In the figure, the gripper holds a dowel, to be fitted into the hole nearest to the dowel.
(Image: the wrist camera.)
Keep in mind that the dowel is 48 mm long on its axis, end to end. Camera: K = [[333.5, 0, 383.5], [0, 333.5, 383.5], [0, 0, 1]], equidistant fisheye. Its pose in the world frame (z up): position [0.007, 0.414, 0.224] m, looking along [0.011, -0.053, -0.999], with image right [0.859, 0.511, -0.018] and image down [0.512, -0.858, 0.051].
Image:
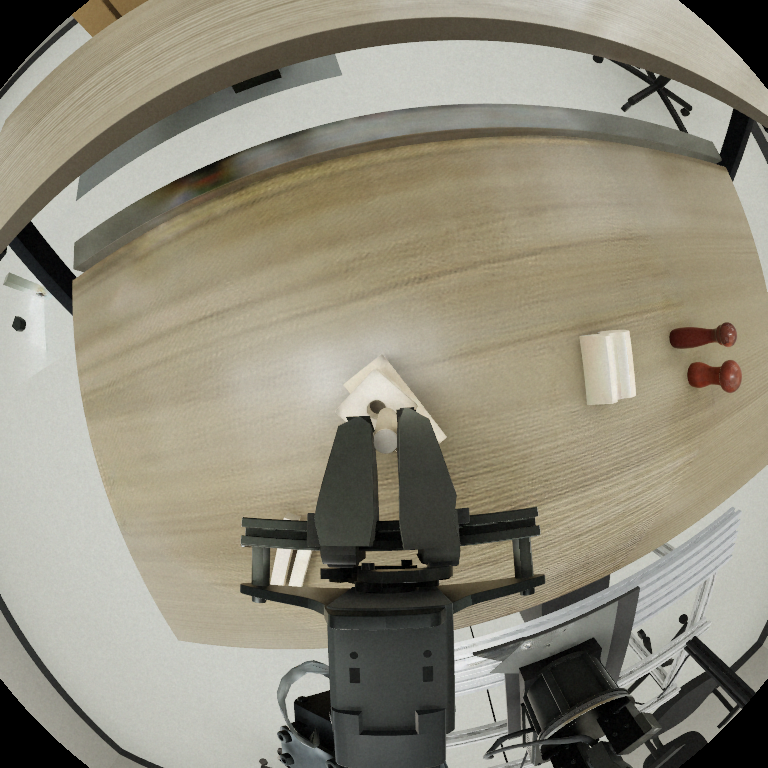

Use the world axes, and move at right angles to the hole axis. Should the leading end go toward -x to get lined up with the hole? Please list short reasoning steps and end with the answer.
Move to the right ≈ -5.3 mm, along [0.86, 0.51, 0.00]
Move toward the bottom of the picture ≈ -3.4 mm, along [0.51, -0.86, 0.00]
x: -5.3 × 0.86 + -3.4 × 0.51 = -6.3 mm
So: Yes
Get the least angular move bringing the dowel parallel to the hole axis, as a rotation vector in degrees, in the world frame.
[-2, -1, 0]
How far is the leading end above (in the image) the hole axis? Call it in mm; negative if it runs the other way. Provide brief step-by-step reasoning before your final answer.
Leading end at (387, 416), hole at (376, 409)
Gap along the axis ≈ 0.4 mm
Pushed straight in, it lands at (387, 416)
Its miss has a component of 6.8 px toward the bottom of the picture
Scale that way ≈ 2.0 px/mm
Offset = 6.8 / 2.0 = 3.4 mm
So: -3.4
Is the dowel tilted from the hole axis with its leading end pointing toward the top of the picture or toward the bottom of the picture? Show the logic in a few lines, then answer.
Leading end at (387, 416)
30 mm back along its center line: (386, 430)
If it were straight, that would be at (386, 427)
The difference has a component of 2.8 px toward the bottom of the picture
At about 2.42 px/mm, that's 2.8 / 2.42 = 1.2 mm
Its back end leans asin(1.2 / 30) = 2° that way, so its leading end points toward the top of the picture
So: Up
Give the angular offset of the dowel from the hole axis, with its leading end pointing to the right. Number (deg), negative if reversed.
0
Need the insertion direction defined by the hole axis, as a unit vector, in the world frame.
[0.00, 0.00, -1.00]
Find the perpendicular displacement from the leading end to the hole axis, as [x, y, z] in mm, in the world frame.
[-6.3, 0.2, 0.0]
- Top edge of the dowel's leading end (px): (387, 407)
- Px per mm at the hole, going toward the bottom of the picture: 2.0
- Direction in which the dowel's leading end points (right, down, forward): [0.02, -0.09, 1.00]
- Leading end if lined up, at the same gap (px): (376, 409)
